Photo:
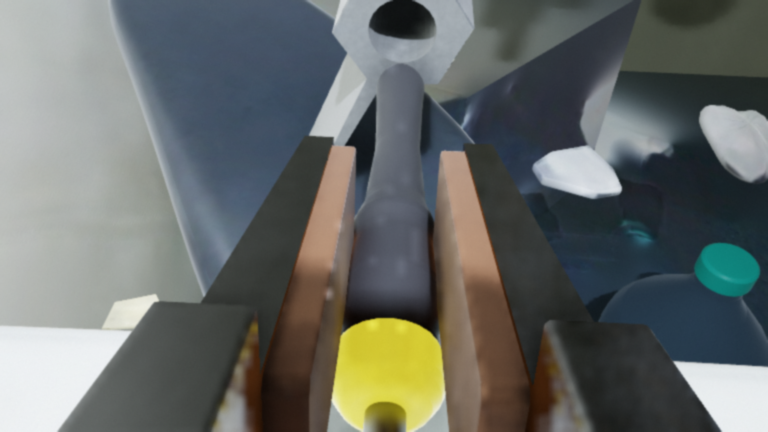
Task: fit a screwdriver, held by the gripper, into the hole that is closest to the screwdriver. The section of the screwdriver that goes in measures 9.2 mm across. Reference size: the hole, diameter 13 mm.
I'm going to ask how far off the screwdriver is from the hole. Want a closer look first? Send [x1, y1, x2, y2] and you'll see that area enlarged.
[290, 0, 530, 240]
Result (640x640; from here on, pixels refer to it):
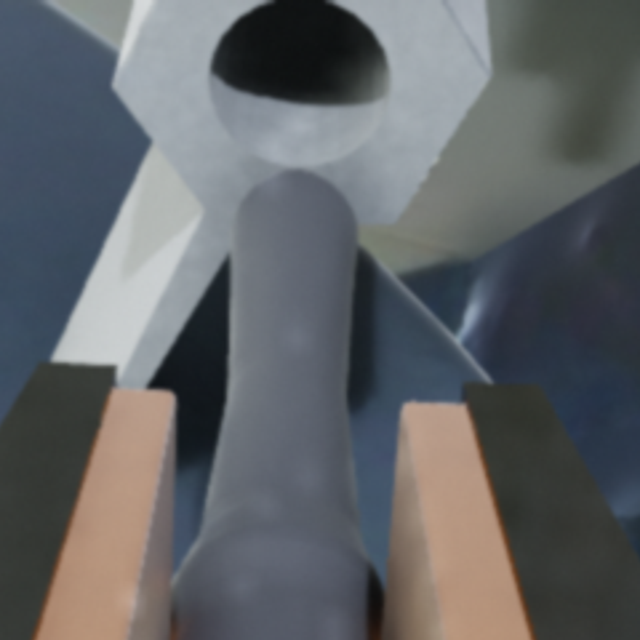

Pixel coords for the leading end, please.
(295, 205)

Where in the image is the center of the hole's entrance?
(299, 85)

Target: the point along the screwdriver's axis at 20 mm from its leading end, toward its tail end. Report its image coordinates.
(289, 344)

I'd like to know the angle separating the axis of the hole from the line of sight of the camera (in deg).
27

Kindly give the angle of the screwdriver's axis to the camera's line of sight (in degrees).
26

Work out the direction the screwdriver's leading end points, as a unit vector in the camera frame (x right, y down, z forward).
[0.04, -0.62, 0.78]

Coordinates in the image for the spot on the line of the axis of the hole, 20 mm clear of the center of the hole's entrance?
(286, 233)

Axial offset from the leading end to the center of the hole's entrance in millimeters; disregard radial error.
1.7 mm

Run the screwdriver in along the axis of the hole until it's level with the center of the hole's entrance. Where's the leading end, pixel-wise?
(296, 194)

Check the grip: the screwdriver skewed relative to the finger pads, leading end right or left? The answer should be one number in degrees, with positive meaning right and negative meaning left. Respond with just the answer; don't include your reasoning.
0

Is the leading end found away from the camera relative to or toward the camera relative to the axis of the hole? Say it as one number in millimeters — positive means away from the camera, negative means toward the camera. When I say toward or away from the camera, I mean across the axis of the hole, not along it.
8.8

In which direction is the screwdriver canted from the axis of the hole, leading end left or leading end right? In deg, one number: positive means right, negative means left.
-1

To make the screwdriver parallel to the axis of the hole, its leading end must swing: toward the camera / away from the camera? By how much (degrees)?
4° toward

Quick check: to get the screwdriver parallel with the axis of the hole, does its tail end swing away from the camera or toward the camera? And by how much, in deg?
4° away
